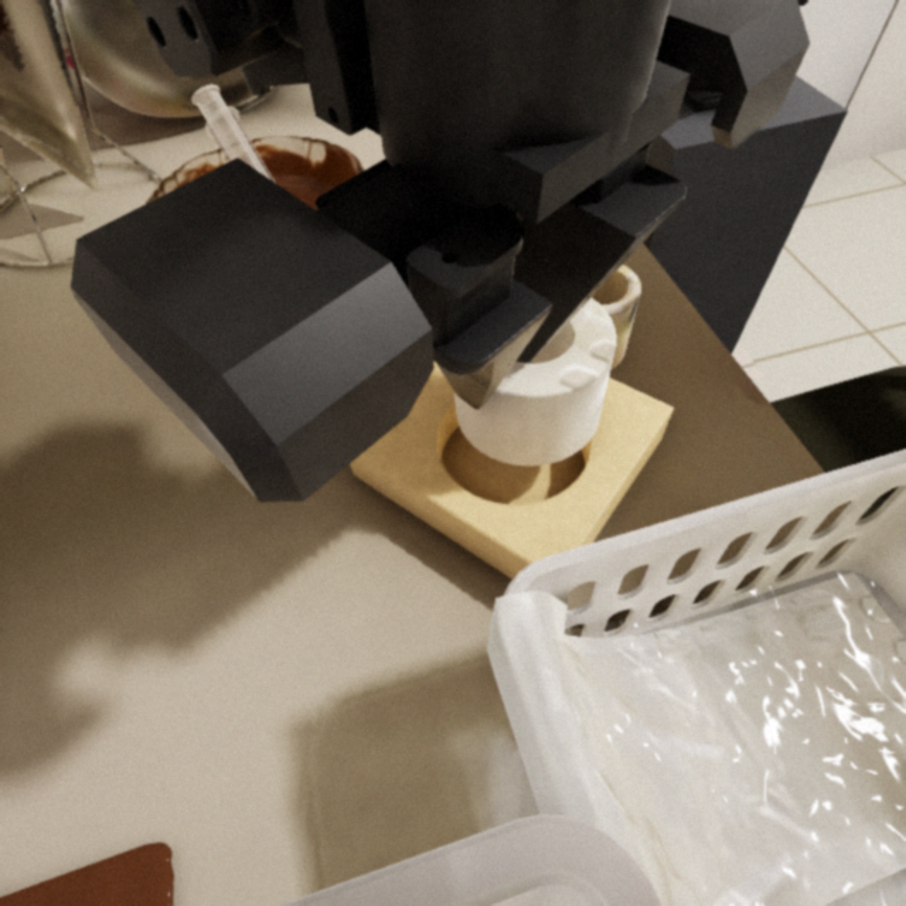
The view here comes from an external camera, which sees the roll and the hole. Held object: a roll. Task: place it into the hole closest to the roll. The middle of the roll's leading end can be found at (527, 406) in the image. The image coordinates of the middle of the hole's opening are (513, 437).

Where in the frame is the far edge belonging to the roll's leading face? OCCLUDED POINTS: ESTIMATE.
(530, 355)
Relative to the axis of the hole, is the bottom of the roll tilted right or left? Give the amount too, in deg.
1 deg right
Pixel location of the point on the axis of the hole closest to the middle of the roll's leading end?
(513, 427)
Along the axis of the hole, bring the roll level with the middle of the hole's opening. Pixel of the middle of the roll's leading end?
(526, 417)
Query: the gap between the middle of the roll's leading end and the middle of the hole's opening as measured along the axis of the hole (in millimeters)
7.1
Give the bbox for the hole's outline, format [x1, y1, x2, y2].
[436, 380, 591, 504]
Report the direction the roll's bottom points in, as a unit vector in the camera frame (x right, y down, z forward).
[0.07, 0.57, 0.82]
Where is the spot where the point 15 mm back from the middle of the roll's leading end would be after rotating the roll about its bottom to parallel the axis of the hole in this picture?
(529, 383)
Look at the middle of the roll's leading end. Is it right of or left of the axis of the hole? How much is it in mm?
5.0 mm right
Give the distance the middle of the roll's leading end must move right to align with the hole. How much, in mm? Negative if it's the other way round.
-5.0
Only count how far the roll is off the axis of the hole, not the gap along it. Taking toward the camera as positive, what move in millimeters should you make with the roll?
11.2 mm
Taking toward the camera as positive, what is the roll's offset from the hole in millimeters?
-11.2 mm
